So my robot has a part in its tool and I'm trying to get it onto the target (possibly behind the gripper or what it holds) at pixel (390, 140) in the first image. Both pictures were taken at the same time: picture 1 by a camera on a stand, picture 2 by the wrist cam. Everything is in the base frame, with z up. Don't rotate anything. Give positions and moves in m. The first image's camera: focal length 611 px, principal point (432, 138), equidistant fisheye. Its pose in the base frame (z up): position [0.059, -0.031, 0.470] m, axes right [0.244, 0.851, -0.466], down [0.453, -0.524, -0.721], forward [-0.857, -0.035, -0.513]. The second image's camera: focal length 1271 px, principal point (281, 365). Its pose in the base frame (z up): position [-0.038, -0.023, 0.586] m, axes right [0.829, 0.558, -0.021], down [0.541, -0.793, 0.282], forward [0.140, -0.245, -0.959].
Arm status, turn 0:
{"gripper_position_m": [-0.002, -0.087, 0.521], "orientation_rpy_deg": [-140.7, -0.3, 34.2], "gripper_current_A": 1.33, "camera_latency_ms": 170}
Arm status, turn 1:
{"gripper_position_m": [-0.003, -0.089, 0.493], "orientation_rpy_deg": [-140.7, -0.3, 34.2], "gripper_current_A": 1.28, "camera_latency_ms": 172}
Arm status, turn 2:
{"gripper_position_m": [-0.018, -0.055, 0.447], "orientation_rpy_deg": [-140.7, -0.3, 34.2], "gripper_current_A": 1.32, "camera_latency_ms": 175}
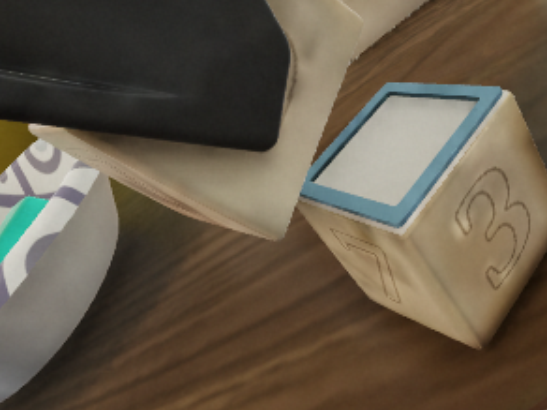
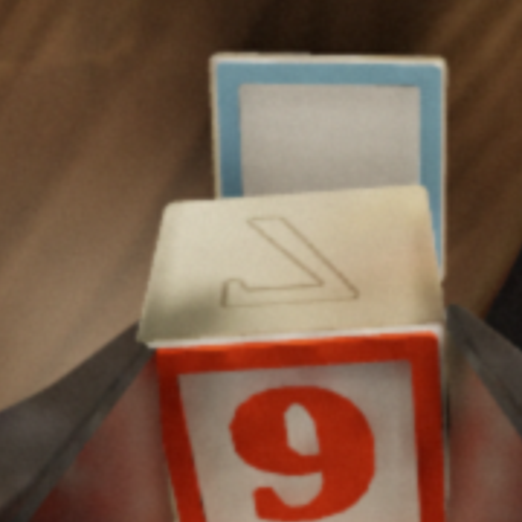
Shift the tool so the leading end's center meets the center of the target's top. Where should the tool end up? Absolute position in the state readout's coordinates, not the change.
[-0.023, -0.043, 0.432]
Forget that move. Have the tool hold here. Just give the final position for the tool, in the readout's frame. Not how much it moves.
[-0.018, -0.055, 0.447]
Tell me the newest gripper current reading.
1.32 A
